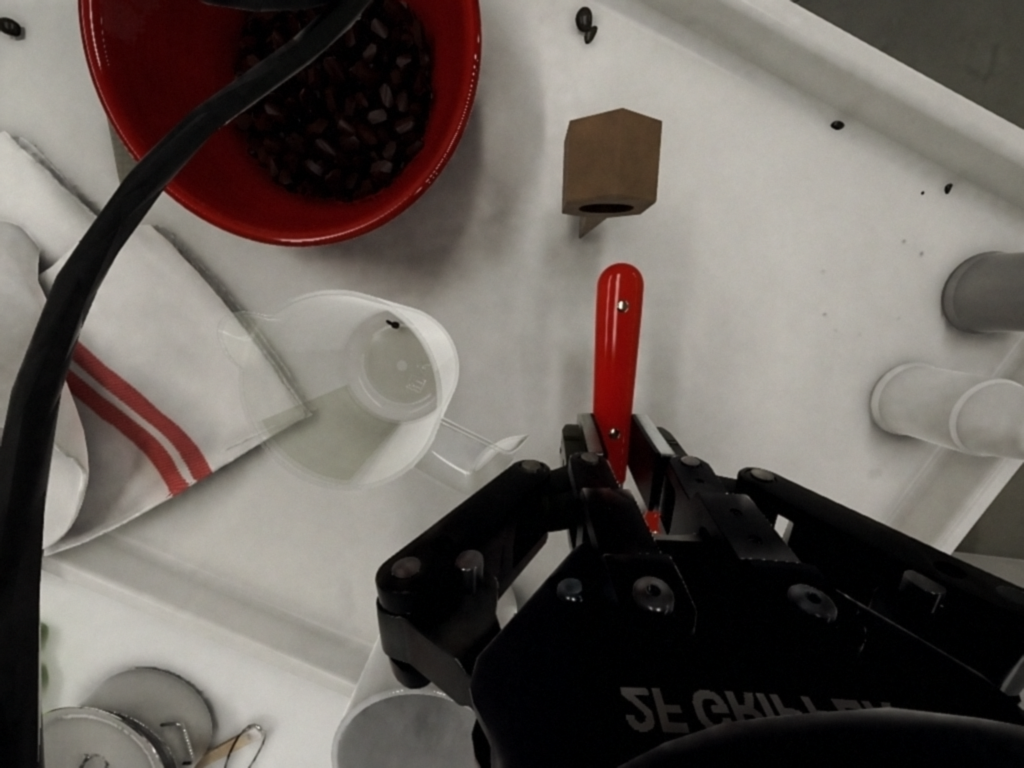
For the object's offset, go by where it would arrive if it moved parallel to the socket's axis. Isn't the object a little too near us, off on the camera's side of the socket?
Yes

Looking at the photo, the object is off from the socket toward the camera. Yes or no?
Yes

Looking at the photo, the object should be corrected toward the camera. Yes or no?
No

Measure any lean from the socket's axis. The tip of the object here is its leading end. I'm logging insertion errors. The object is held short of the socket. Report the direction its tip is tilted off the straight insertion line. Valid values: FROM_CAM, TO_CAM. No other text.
FROM_CAM

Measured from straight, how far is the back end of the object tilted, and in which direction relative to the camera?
2.6°, toward the camera

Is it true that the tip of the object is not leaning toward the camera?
Yes

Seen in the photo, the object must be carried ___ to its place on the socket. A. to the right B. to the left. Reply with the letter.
B

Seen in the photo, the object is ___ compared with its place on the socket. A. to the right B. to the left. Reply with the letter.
A
